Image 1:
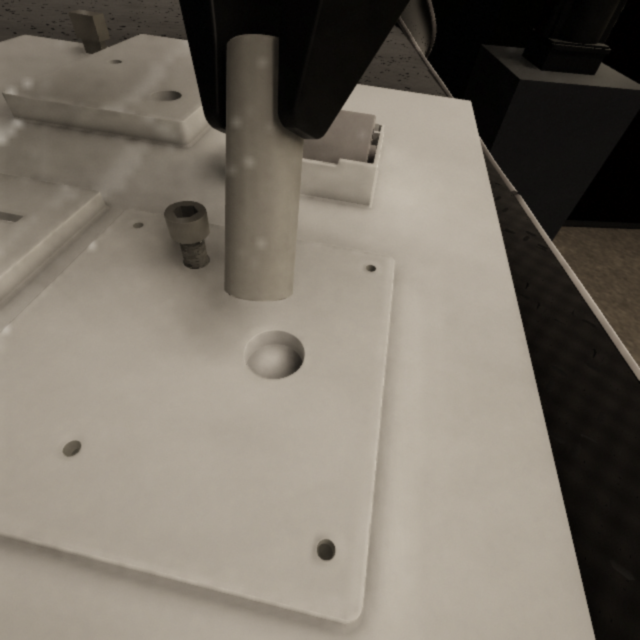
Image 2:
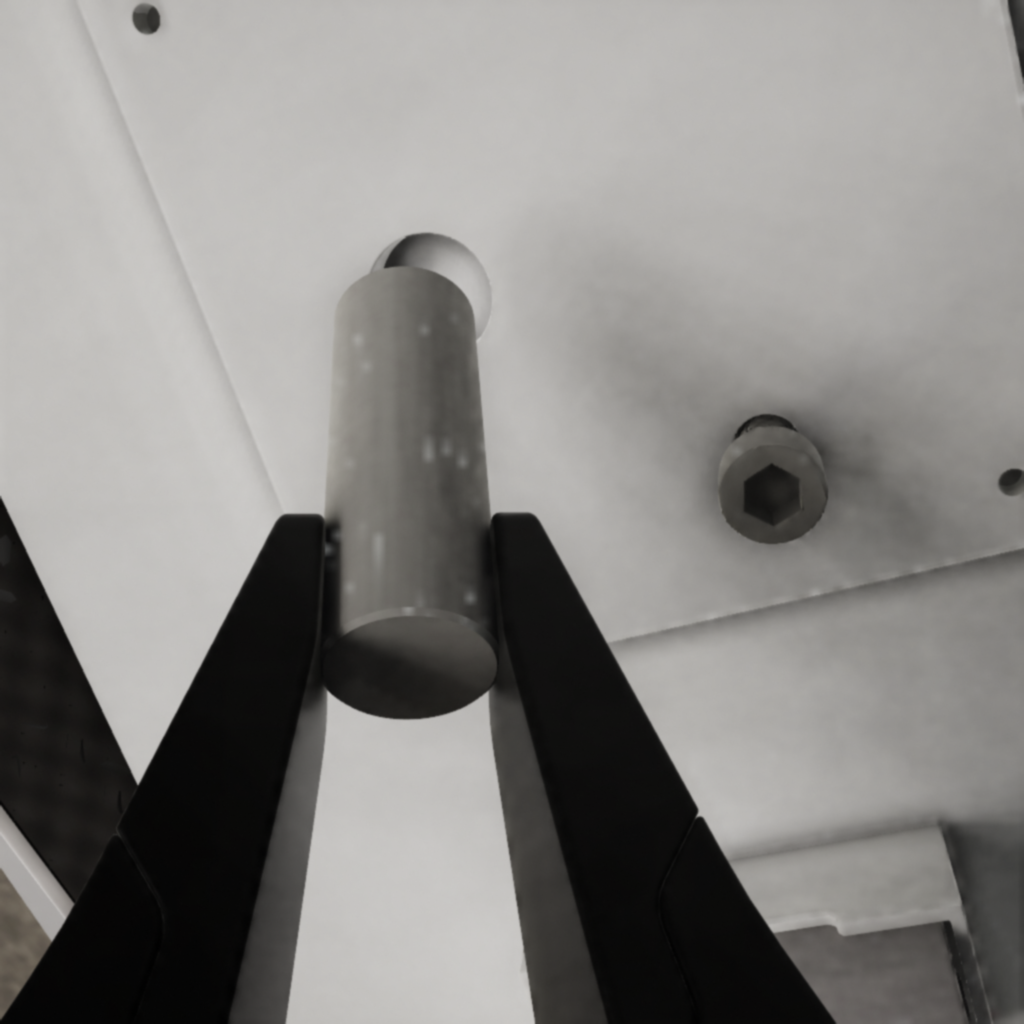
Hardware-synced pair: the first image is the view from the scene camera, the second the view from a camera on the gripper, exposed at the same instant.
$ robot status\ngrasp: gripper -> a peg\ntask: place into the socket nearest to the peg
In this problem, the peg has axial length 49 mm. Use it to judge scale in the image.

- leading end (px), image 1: x=259, y=292
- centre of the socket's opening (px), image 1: x=274, y=353
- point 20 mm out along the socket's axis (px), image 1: x=272, y=305
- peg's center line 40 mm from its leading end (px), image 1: x=266, y=103
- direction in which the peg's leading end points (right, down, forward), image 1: [-0.09, 0.94, 0.32]
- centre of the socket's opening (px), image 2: x=429, y=298
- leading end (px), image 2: x=404, y=322
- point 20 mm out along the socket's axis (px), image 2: x=390, y=327
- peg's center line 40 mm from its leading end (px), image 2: x=409, y=589
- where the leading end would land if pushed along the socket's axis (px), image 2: x=449, y=287
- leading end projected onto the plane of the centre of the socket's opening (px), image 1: x=263, y=352

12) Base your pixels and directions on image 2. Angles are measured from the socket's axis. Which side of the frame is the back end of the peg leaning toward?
Right

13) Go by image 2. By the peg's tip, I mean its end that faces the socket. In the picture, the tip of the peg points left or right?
left

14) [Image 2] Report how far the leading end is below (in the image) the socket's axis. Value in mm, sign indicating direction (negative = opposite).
-2

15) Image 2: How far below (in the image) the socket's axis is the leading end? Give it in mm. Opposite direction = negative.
-2

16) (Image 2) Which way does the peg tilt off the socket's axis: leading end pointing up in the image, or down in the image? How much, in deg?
up, 26 deg

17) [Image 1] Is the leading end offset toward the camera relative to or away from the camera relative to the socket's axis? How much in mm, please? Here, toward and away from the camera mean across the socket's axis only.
0 mm
